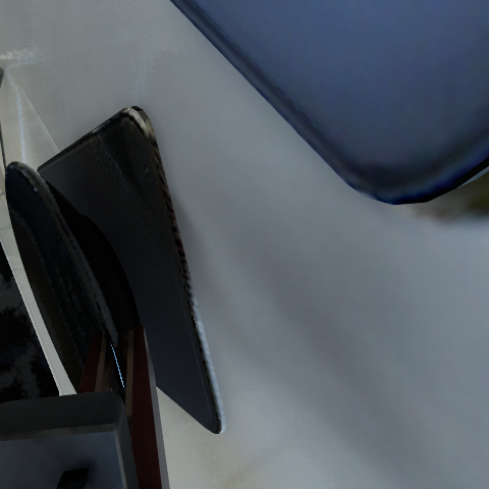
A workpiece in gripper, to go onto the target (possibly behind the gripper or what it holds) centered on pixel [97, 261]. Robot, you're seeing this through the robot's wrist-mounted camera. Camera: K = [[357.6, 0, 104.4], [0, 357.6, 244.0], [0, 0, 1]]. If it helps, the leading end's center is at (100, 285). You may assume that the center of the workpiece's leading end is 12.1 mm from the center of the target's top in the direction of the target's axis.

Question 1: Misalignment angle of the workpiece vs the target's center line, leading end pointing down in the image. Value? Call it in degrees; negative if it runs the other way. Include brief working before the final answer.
Leading end at (100, 285)
20 mm back along its center line: (68, 299)
If it were straight, that would be at (68, 298)
The difference has a component of 0.6 px down in the image
At about 1.85 px/mm, that's 0.6 / 1.85 = 0.3 mm
Its back end leans asin(0.3 / 20) = 1° that way, so its leading end points up in the image
Answer: -1
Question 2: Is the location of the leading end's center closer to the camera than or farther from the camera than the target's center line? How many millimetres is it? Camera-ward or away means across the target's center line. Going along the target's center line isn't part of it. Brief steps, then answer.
Leading end at (100, 285), target at (97, 261)
Gap along the axis ≈ 12.1 mm
Pushed straight on, it lands at (119, 278)
Its miss has a component of 14.8 px closer to the camera
Scale that way ≈ 0.53 px/mm
Offset = 14.8 / 0.53 = 27.9 mm
Answer: Closer, 27.9 mm
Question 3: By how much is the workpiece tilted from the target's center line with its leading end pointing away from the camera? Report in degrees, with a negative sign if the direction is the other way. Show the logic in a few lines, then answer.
If it were straight, the workpiece would be seen about 73° from end-on
It's seen about 73° from end-on
Its back end leans 73 - 73 = 0°
Answer: 0
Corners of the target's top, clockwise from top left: (34, 168), (137, 96), (225, 447), (82, 324)
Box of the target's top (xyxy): [34, 96, 225, 447]
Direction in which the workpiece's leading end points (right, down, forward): [0.88, -0.33, 0.34]
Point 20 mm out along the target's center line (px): (69, 271)
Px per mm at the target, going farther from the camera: 0.5
